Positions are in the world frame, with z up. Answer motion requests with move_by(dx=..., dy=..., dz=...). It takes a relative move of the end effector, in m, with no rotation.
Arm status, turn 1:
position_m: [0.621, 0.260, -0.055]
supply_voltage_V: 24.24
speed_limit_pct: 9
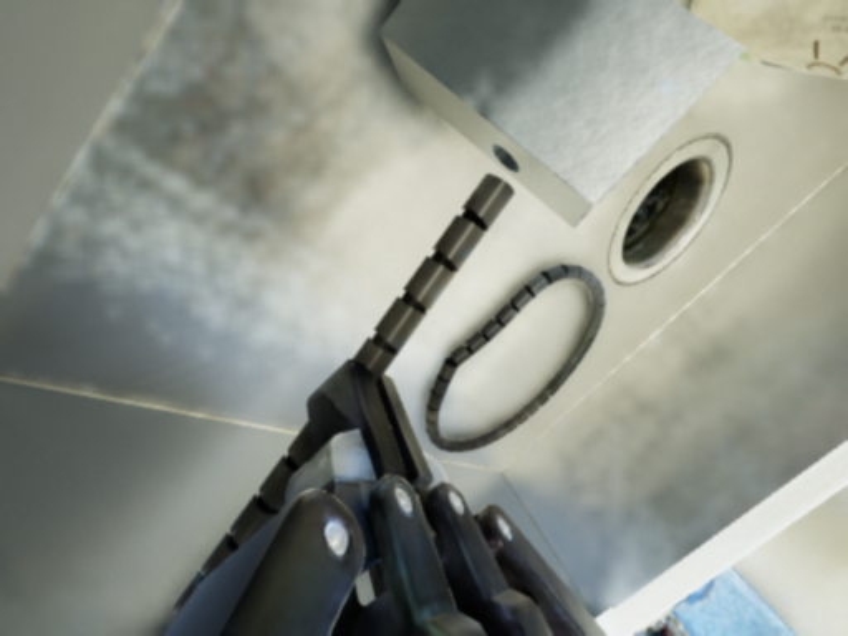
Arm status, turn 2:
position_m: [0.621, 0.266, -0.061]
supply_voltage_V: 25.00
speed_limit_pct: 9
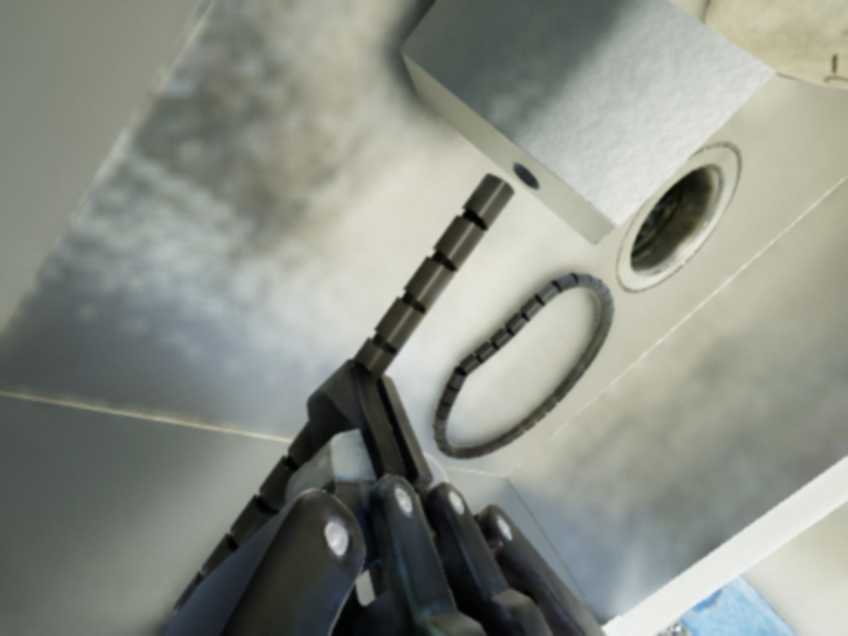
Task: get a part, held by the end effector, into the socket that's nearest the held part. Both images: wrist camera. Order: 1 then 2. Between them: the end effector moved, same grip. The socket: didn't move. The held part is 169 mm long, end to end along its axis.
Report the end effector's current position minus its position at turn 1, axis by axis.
[0.000, 0.006, -0.006]

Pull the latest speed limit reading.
9%

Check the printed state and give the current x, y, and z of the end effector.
[0.621, 0.266, -0.061]
